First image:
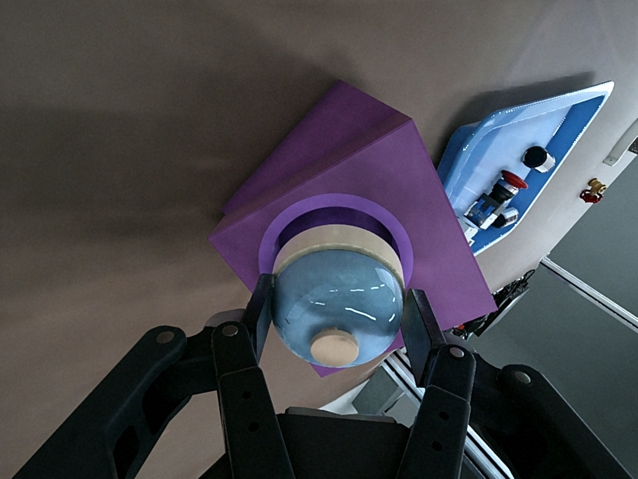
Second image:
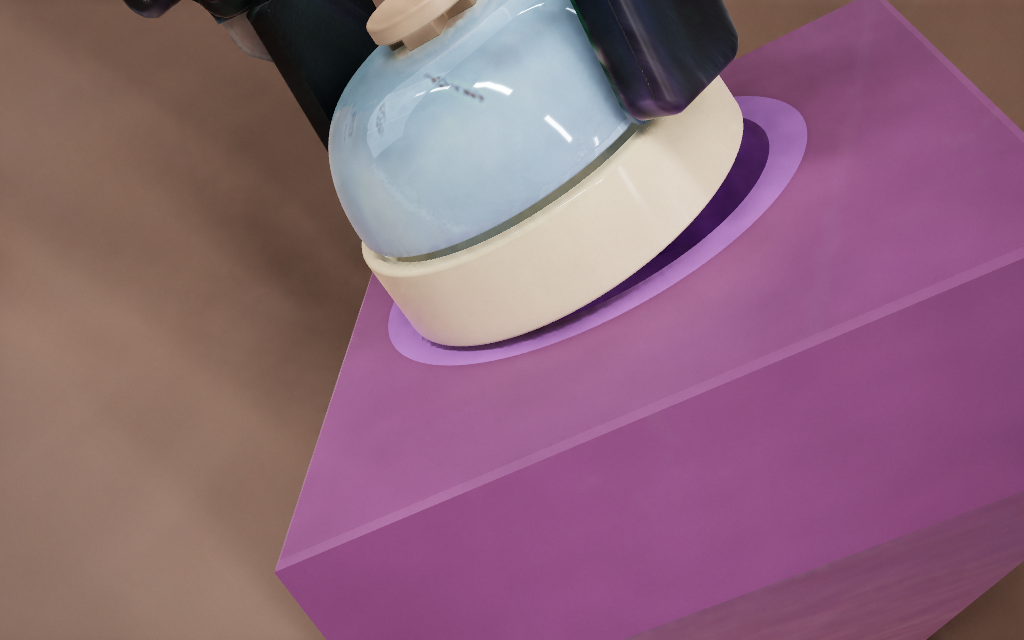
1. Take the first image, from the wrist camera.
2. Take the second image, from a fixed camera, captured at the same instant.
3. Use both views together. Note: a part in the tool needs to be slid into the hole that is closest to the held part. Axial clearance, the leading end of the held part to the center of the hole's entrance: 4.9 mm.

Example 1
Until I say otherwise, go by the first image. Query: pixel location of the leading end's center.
(336, 279)
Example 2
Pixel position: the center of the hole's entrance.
(334, 267)
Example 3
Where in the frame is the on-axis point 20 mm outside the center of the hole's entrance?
(334, 289)
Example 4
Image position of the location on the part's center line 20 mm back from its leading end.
(335, 307)
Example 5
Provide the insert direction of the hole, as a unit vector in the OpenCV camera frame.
[0.05, -0.45, 0.89]
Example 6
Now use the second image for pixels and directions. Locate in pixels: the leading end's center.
(568, 209)
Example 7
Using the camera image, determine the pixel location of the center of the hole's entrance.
(586, 219)
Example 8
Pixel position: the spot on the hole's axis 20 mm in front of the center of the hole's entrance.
(534, 122)
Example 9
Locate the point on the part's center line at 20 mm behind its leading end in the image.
(504, 118)
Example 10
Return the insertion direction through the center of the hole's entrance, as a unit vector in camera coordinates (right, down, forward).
[0.47, 0.79, 0.39]
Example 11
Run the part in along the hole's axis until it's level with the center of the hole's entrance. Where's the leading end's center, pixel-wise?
(580, 232)
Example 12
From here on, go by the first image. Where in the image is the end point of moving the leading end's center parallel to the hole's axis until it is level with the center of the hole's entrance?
(336, 274)
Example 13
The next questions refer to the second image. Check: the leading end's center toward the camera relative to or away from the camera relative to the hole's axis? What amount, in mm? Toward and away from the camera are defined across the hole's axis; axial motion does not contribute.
Toward, 4.0 mm
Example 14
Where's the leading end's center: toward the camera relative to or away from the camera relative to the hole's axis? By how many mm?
Toward, 4.0 mm
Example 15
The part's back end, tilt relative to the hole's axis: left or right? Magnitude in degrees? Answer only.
Left, 5.5 degrees
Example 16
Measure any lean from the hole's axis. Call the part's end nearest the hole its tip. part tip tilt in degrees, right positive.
5.5
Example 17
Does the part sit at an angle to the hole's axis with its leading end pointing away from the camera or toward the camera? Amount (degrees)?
Away, 4.0 degrees
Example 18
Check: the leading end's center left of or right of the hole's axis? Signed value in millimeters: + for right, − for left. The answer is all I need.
-2.0
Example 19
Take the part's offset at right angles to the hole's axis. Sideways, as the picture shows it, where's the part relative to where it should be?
Too far left
